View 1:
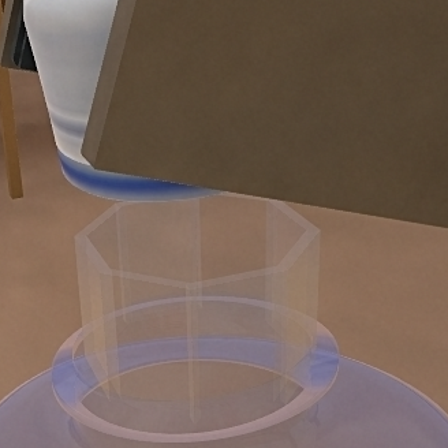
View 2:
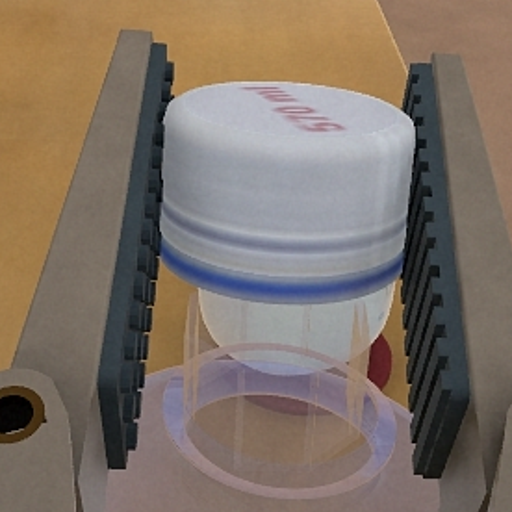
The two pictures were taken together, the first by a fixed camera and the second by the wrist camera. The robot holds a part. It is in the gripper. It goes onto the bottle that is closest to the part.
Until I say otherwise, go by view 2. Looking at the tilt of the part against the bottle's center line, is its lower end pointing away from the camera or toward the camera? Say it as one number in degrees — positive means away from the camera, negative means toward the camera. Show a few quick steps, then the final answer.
If it were straight, the part would be seen about 59° from end-on
It's seen about 68° from end-on
Its tail end leans 68 - 59 = 9° away from the camera, so its lower end points toward the camera
Final answer: -9

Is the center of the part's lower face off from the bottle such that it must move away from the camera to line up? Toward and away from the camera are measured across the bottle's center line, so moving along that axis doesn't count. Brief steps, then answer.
View 2: lower end at (282, 254), bottle at (277, 317)
View 1: lower end at (207, 133), bottle at (193, 233)
Let g be the gap along the axis, d the offset away from view 2's camera, and s the offset to the right in view 2
s ≈ 0.1 mm
In view 2 it looks 8.8 mm out along the axis: 0.82 g + 0.57 d = 8.8
In view 1 it looks 1.9 mm across the axis (right is positive): -0.95 d - 0.32 s = 1.9
Solving: g = 12.1 mm, d = -2.0 mm
Final answer: yes
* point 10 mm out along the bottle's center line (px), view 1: (191, 154)
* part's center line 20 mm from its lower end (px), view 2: (291, 113)
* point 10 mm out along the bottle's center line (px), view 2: (281, 259)
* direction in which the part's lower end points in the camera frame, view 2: [-0.09, 0.94, 0.34]
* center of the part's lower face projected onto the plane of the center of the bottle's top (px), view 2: (277, 326)
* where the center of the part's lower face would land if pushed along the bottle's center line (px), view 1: (209, 230)
